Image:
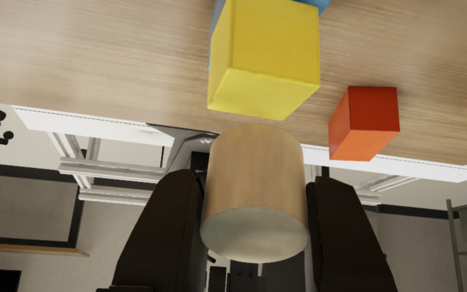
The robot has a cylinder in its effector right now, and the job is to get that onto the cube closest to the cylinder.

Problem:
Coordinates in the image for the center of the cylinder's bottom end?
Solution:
(256, 155)
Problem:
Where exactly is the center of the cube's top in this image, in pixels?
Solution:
(259, 99)
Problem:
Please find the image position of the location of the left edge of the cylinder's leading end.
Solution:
(210, 154)
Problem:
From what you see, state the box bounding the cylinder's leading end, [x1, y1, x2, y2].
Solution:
[210, 122, 303, 183]
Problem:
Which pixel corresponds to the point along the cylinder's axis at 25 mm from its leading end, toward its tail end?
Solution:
(253, 222)
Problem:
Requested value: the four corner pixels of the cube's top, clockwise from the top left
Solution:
(227, 68), (322, 86), (283, 122), (205, 109)
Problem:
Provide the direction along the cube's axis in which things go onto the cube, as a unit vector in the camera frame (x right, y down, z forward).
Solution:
[0.05, -0.94, 0.33]
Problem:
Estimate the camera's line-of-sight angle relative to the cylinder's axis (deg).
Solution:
48°
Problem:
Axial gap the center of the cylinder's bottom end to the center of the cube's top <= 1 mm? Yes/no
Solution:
no
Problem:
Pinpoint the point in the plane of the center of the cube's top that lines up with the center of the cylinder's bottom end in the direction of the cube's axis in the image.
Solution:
(257, 107)
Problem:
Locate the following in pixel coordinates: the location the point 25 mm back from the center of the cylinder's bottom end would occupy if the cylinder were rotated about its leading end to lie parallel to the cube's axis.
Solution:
(253, 234)
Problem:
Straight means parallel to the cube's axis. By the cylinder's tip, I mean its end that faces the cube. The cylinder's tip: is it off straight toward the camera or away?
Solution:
Away, by 24°.
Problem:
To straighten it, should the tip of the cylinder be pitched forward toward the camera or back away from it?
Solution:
The tip should be pitched forward toward the camera.
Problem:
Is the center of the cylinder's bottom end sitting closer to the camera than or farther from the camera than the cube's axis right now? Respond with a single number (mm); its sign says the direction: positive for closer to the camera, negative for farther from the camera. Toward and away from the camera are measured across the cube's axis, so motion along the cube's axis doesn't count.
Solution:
-6.6
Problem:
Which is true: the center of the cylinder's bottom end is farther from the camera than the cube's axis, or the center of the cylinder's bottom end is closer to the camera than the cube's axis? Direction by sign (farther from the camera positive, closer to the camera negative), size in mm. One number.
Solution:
+6.6
